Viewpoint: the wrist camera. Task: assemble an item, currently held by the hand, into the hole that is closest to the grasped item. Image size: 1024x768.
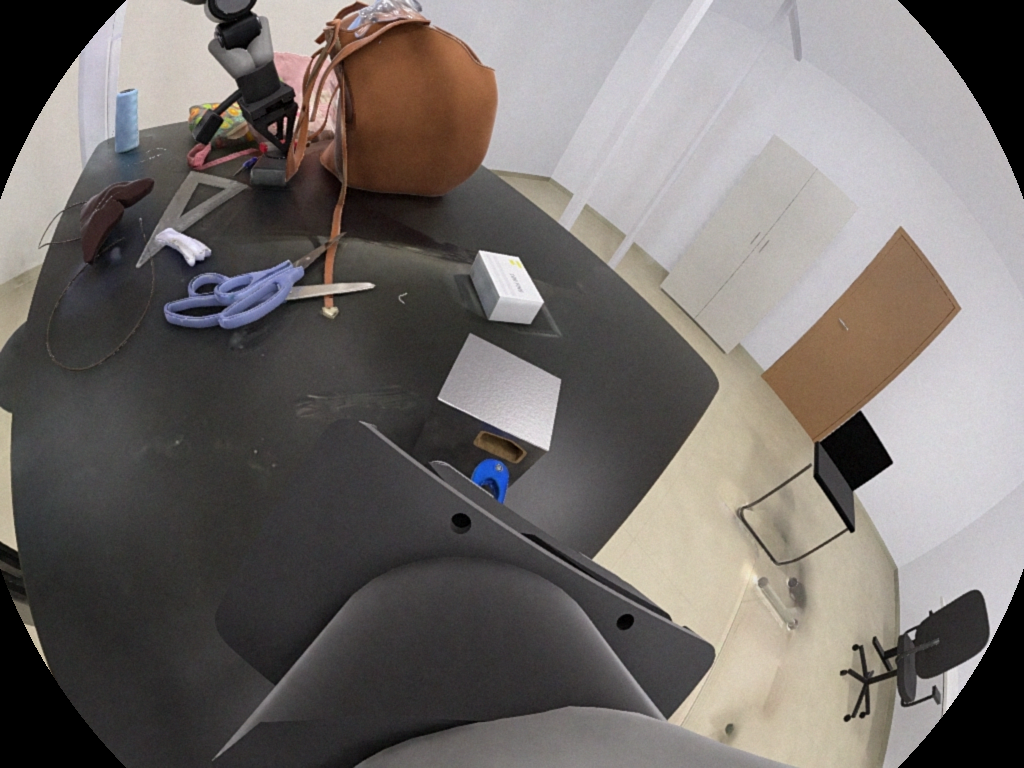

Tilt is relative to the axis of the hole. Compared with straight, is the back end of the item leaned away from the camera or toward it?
Away from the camera

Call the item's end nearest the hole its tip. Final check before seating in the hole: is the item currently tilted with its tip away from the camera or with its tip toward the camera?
It is tilted with its tip 5° toward the camera.

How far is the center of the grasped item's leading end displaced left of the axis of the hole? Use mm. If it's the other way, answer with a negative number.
0.3

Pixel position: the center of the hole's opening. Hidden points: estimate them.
(500, 446)

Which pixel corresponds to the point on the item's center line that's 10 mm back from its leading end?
(490, 479)

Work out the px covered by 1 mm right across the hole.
1.9

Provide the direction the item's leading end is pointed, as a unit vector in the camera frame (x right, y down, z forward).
[0.23, -0.72, 0.66]

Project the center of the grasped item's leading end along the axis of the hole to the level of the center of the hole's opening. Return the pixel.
(500, 446)

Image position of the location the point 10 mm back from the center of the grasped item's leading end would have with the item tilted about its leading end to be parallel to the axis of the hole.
(490, 478)

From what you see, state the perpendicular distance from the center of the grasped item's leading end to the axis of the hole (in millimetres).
0.3
